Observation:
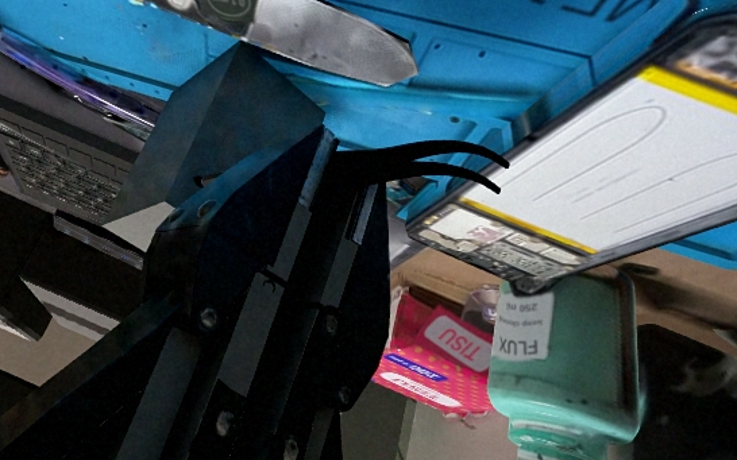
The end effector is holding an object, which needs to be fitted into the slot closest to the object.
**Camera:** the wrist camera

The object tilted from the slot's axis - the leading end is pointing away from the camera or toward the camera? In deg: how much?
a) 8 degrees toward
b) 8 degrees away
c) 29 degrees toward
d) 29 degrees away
b
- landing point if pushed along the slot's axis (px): (202,187)
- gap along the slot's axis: 3 mm
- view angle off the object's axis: 28 degrees
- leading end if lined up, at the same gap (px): (210,184)
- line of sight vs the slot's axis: 35 degrees
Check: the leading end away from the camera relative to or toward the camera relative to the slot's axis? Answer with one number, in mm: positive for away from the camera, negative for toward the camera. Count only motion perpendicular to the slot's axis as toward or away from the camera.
-2
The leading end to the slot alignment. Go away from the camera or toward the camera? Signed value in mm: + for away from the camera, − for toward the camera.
2
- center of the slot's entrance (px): (206,186)
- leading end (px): (206,185)
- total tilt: 11 degrees
